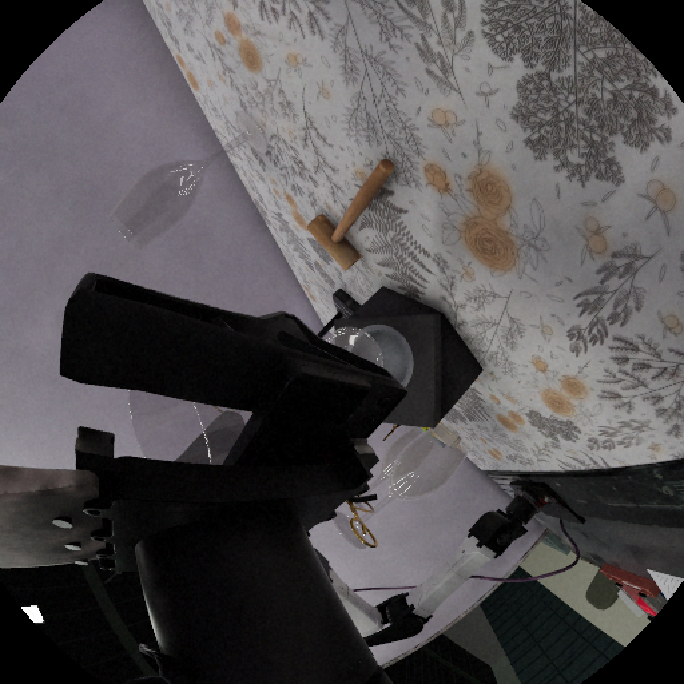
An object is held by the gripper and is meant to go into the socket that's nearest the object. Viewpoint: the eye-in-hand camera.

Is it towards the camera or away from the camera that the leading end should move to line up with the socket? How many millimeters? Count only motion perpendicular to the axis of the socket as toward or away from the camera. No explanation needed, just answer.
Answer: Towards, 8.0 mm

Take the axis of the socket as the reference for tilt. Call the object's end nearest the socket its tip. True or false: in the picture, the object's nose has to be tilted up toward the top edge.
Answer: False

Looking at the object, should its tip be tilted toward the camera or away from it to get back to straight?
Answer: toward

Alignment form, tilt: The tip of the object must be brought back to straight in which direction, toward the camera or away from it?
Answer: The tip must be brought back 9° toward the camera.

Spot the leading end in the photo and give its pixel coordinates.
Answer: [349, 362]

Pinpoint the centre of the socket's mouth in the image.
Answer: [377, 362]

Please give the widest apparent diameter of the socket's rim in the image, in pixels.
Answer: 64 px

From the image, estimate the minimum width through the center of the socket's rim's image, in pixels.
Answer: 57 px

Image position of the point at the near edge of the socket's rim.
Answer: [407, 355]

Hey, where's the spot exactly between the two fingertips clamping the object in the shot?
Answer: [242, 367]

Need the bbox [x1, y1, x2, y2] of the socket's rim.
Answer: [350, 330, 407, 393]

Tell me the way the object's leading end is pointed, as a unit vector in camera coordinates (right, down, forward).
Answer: [0.40, -0.09, 0.91]

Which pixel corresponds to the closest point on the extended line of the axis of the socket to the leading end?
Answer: [358, 367]

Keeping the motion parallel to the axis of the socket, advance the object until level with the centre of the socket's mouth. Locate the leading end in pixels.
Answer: [369, 358]

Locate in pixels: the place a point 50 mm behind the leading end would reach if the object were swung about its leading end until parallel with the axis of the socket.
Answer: [317, 368]
